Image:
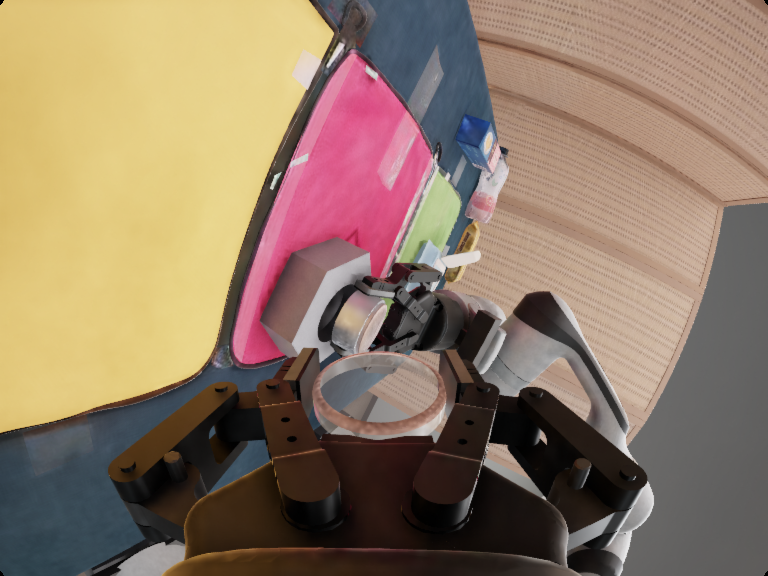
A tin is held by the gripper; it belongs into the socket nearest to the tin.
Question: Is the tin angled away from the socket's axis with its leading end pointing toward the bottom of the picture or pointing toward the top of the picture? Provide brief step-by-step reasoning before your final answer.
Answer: Leading end at [348, 316]
20 mm back along its center line: [366, 325]
If it were straight, that would be at [365, 326]
The difference has a component of 0.8 px toward the top of the picture
At about 1.06 px/mm, that's 0.8 / 1.06 = 0.8 mm
Its rear end leans asin(0.8 / 20) = 2° that way, so its leading end points toward the bottom of the picture
Answer: Down
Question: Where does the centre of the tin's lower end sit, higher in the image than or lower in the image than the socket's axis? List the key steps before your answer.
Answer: Leading end at [348, 316], socket at [338, 313]
Gap along the axis ≈ 9.8 mm
Pushed straight in, it lands at [340, 311]
Its miss has a component of 2.7 px toward the top of the picture
Scale that way ≈ 1.03 px/mm
Offset = 2.7 / 1.03 = 2.6 mm
Answer: Higher
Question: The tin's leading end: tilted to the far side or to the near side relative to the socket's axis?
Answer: Near side
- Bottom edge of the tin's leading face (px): [333, 343]
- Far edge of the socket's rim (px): [348, 319]
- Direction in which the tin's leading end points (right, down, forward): [-0.87, -0.43, 0.24]
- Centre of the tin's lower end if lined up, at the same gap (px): [346, 318]
